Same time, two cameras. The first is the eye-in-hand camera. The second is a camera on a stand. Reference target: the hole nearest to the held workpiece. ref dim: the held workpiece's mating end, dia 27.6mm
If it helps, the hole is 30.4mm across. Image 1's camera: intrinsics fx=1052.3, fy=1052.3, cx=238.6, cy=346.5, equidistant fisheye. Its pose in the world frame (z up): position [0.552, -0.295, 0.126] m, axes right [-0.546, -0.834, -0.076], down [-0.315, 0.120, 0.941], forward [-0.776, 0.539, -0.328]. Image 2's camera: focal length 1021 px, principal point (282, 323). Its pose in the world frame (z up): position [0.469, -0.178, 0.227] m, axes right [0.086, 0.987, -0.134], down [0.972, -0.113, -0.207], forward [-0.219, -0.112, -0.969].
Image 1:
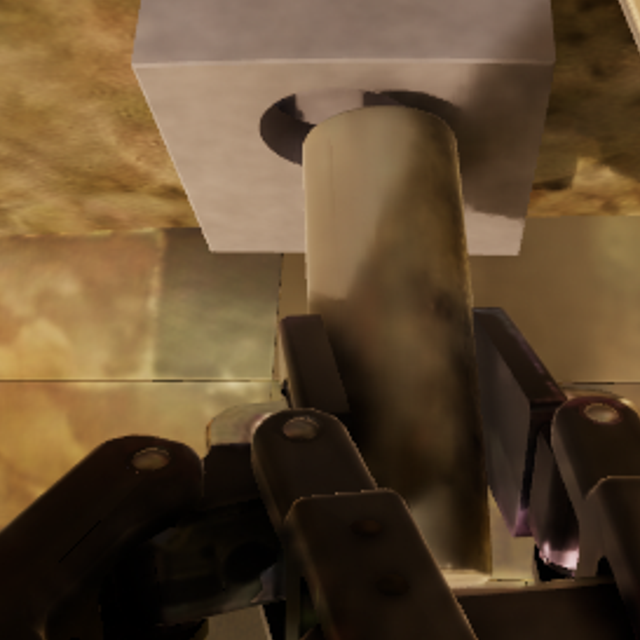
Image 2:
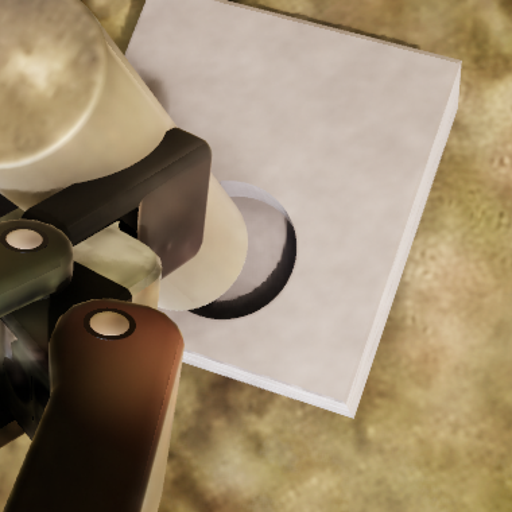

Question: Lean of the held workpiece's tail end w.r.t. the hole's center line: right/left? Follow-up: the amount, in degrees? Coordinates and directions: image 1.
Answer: 4.8 degrees right
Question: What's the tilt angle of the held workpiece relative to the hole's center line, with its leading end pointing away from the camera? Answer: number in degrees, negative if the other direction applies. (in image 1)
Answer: 0.4
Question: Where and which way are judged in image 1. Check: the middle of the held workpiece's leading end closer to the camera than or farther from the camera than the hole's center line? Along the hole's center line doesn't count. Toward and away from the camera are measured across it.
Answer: Closer
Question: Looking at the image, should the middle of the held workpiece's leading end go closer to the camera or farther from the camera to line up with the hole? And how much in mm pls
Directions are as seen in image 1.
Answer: 4 mm farther
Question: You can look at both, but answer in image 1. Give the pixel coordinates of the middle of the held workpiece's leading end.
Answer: (378, 144)
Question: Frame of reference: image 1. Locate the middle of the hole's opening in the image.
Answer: (341, 132)
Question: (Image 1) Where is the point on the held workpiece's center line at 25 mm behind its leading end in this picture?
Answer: (388, 271)
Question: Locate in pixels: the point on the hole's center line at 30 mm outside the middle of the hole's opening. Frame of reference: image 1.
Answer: (335, 281)
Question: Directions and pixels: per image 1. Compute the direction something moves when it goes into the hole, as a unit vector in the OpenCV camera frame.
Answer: [0.08, -0.94, 0.33]
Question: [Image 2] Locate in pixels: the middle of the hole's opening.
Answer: (224, 249)
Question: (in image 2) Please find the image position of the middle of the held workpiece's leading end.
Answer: (184, 247)
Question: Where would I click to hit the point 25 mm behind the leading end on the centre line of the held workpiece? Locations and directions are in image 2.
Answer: (142, 206)
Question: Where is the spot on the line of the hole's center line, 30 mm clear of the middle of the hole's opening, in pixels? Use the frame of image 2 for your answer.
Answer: (193, 203)
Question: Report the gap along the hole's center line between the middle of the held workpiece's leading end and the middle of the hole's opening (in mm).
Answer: 4
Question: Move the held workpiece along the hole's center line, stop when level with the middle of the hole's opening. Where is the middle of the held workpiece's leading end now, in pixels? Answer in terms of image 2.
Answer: (188, 252)
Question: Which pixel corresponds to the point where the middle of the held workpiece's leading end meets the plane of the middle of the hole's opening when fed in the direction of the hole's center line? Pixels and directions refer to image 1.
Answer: (379, 124)
